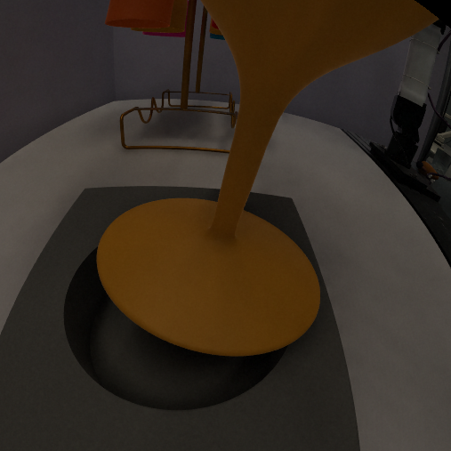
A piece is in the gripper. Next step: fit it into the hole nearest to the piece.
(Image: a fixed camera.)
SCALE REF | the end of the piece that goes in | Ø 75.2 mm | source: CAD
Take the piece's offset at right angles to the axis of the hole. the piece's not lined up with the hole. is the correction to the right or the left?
to the left
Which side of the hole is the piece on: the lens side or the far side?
the far side
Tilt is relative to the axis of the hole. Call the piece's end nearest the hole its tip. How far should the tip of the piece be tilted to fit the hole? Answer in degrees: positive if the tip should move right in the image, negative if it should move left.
+8°
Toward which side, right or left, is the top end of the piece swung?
right
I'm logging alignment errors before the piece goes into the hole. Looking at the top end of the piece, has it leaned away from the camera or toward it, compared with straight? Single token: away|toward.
away
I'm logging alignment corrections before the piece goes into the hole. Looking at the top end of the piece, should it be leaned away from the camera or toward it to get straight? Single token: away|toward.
toward
